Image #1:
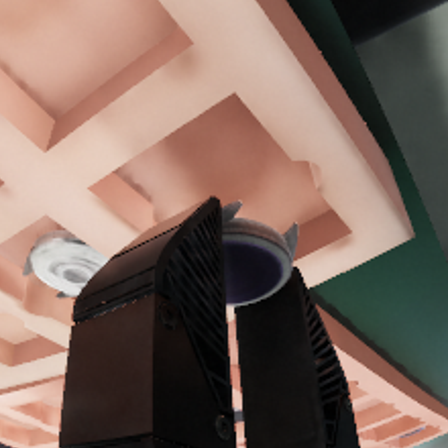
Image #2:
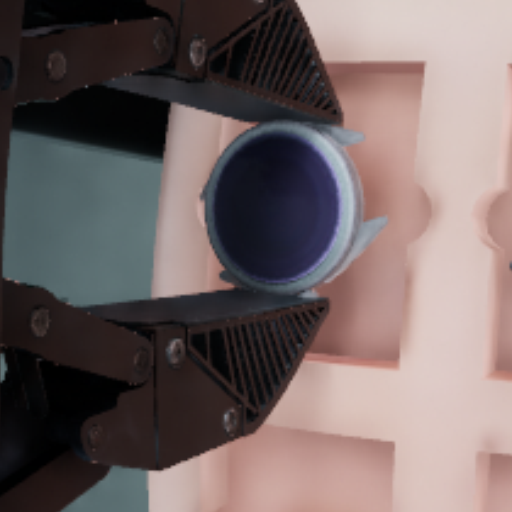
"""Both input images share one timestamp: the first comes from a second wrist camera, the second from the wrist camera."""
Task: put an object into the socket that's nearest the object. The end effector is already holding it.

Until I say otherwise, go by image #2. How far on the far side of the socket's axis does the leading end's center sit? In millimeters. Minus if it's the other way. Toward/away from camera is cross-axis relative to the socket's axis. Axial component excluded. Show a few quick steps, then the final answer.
Image #2: leading end at (293, 208), socket at (306, 210)
Image #1: leading end at (224, 251), socket at (229, 214)
Let g be the gap along the axis, d the offset away from image #2's camera, and s the offset downward in image #2
s ≈ -0.1 mm
In image #2 it looks 3.5 mm out along the axis: 0.44 g + 0.9 d = 3.5
In image #1 it looks 12.0 mm out along the axis: 0.76 g - 0.33 d - 0.56 s = 12.0
Solving: g = 14.4 mm, d = -3.1 mm
Answer: -3.1

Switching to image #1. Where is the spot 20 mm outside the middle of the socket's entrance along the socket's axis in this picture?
(233, 261)

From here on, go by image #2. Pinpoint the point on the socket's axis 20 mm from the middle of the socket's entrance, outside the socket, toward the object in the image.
(271, 207)

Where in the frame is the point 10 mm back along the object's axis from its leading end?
(274, 207)

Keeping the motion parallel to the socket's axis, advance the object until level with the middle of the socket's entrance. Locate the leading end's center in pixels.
(317, 211)

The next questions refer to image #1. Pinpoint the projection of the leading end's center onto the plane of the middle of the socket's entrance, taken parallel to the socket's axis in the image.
(222, 217)
